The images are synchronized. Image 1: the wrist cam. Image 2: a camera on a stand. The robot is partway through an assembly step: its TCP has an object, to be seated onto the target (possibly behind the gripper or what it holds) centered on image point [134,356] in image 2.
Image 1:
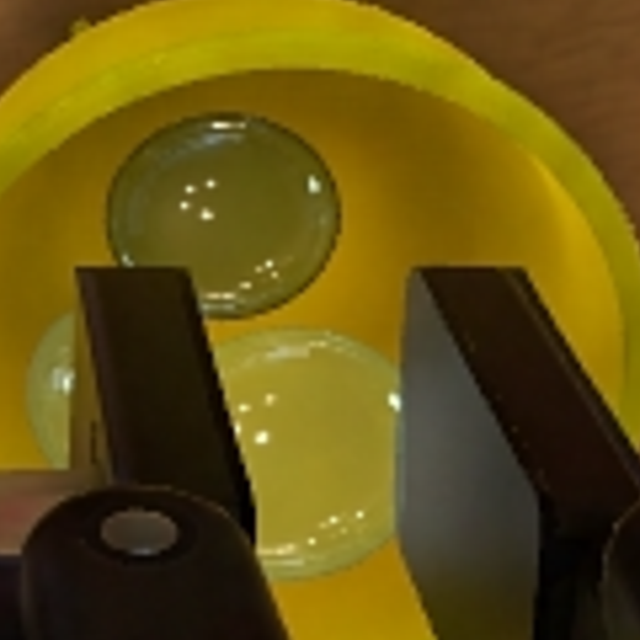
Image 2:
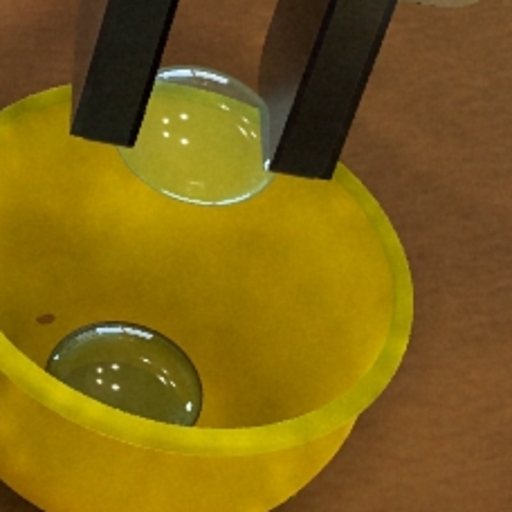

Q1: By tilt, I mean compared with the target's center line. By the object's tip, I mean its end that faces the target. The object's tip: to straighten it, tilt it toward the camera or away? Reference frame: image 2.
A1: Toward, by 2.1°.
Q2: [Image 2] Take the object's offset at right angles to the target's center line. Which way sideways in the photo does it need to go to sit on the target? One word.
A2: right
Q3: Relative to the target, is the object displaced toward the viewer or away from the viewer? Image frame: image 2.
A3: Away from the viewer
